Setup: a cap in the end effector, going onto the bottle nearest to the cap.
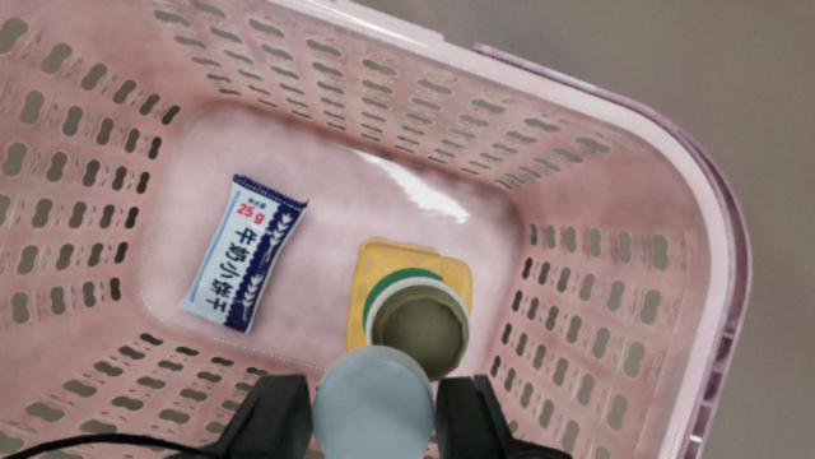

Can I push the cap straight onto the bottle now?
Not yet. Swing the cap's back end 3° right and 3° away from the camera, pivoting on its leading end. Move the cap 21.2 mm right and 12.5 mm toward the camera. Then guide it straight on.
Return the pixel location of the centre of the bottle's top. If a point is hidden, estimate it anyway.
(423, 339)
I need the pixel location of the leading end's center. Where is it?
(375, 404)
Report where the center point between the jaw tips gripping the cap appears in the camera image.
(375, 400)
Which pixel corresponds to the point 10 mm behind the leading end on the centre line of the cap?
(373, 414)
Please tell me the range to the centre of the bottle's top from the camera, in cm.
19.0 cm
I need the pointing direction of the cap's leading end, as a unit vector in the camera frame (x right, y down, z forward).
[-0.02, 0.01, 1.00]
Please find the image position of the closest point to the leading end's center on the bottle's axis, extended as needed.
(429, 352)
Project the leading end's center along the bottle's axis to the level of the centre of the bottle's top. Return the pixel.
(374, 385)
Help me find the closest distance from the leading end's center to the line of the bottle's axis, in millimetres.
24.7 mm
